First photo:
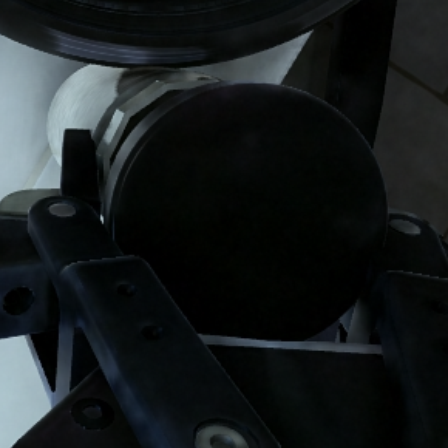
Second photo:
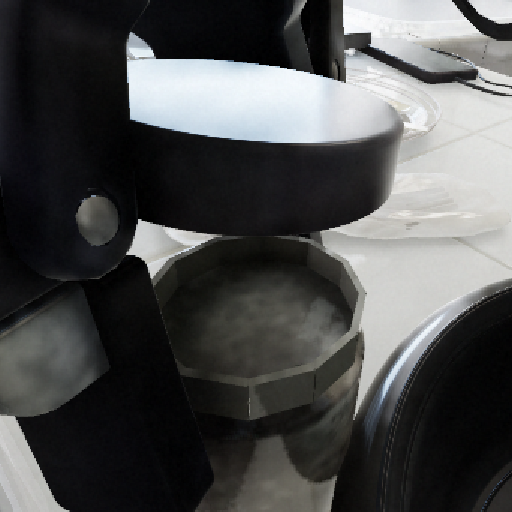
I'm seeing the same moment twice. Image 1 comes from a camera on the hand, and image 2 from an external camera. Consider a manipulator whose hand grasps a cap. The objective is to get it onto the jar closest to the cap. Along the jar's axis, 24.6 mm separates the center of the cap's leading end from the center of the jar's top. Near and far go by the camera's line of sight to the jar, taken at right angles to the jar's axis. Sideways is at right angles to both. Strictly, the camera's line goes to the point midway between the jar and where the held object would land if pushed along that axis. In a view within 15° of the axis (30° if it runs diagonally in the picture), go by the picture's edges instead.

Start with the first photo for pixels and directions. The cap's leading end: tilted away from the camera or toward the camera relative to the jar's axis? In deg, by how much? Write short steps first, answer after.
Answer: If it were straight, the cap would be seen about 25° from end-on
It's seen about 20° from end-on
Its back end leans 25 - 20 = 5° toward the camera, so its leading end points away from the camera
=> Away, 5 degrees
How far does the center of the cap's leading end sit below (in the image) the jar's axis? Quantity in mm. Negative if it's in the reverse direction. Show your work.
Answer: Leading end at [231, 209], jar at [194, 172]
Gap along the axis ≈ 24.6 mm
Pushed straight on, it lands at [188, 181]
Its miss has a component of 11.2 px down in the image
Scale that way ≈ 4.9 px/mm
Offset = 11.2 / 4.9 = 2.3 mm
=> 2.3
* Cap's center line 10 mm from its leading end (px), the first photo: [248, 223]
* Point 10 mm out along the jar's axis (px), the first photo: [211, 182]
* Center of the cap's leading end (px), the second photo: [249, 163]
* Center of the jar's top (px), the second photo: [258, 293]
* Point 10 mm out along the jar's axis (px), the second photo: [257, 248]
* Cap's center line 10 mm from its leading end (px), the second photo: [251, 99]
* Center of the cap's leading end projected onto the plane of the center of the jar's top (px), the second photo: [251, 286]
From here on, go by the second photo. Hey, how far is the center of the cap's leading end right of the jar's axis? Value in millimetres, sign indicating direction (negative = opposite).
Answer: -1.2
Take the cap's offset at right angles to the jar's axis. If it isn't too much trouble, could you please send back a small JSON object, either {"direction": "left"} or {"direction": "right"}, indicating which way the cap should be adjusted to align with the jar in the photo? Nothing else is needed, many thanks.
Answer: {"direction": "right"}
